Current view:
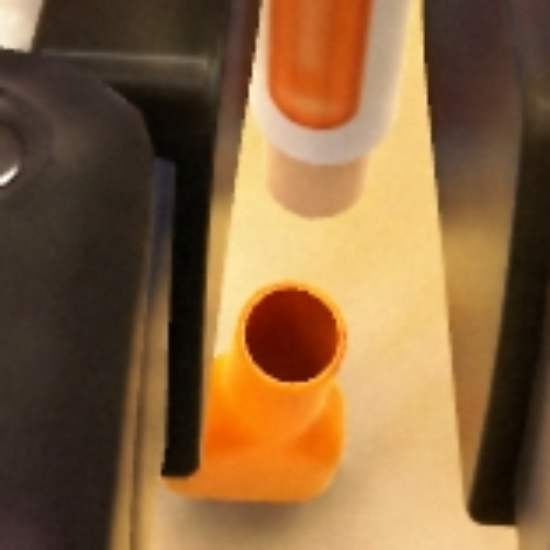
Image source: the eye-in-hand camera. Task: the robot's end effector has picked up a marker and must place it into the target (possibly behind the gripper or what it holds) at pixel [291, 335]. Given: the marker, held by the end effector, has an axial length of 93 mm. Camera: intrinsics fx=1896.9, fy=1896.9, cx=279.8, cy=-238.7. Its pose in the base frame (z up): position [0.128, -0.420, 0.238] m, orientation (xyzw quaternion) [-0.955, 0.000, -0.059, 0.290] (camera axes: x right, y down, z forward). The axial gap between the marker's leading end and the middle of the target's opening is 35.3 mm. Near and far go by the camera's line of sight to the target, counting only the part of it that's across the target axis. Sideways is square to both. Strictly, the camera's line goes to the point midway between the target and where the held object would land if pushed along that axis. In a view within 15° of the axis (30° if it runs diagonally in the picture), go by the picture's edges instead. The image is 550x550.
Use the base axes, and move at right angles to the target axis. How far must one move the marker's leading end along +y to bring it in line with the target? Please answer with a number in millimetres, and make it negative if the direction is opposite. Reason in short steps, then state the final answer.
Move right ≈ 2.2 mm, along [0.93, -0.38, 0.00]
Move farther from the camera ≈ 2.2 mm, along [0.38, 0.93, 0.00]
y: 2.2 × -0.38 + 2.2 × 0.93 = 1.2 mm
=> 1.2
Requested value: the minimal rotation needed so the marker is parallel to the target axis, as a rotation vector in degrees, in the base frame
[4, 4, 0]
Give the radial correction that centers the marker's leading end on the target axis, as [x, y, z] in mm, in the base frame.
[2.8, 1.2, 0.0]
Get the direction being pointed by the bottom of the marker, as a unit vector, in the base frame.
[0.07, -0.07, -1.00]
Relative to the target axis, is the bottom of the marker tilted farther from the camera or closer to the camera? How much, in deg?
2 degrees closer
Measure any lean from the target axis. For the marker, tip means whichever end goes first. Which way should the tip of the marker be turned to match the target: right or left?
Left
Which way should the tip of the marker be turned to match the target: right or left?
Left
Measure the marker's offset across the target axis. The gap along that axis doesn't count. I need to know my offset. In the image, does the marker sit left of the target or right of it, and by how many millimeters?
Left of it, 2.2 mm
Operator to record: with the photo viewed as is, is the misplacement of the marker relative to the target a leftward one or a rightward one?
Leftward
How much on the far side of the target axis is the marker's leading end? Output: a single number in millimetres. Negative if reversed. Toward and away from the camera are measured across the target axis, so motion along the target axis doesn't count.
-2.2
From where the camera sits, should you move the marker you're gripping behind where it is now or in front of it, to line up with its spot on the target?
Behind
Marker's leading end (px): (310, 211)
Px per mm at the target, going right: 10.8
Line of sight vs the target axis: 18 degrees
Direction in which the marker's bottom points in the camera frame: [-0.04, 0.61, 0.79]
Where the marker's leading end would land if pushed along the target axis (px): (262, 347)
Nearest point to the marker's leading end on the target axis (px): (345, 197)
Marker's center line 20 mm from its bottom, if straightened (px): (347, 106)
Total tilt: 6 degrees
